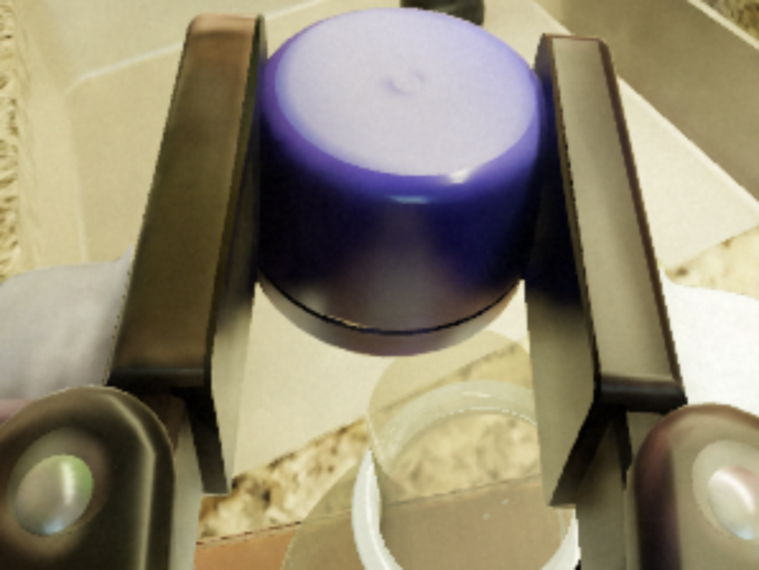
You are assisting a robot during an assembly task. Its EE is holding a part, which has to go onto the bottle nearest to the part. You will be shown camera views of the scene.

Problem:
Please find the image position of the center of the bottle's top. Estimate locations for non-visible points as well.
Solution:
(457, 406)

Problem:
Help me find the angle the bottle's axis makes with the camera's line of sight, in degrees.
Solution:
35

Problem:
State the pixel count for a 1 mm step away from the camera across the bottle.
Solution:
7.3

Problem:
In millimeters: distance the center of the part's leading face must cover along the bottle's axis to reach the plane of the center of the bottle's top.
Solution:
29 mm

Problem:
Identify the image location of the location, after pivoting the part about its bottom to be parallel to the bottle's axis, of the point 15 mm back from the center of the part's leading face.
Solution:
(363, 132)

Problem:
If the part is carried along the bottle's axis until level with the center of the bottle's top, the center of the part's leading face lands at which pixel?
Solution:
(428, 411)

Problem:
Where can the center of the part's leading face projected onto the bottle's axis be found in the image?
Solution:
(422, 234)

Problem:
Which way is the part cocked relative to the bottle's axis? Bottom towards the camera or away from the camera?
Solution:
away

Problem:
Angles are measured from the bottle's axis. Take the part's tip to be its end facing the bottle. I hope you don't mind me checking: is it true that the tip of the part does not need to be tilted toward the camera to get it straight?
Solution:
No

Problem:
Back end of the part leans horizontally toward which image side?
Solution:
Right

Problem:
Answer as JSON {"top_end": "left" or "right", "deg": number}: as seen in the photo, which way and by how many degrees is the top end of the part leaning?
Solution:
{"top_end": "right", "deg": 14}
